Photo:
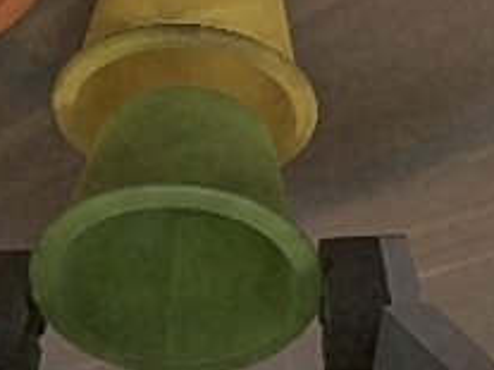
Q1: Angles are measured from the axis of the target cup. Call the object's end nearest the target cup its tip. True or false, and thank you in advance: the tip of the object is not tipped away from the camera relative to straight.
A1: False
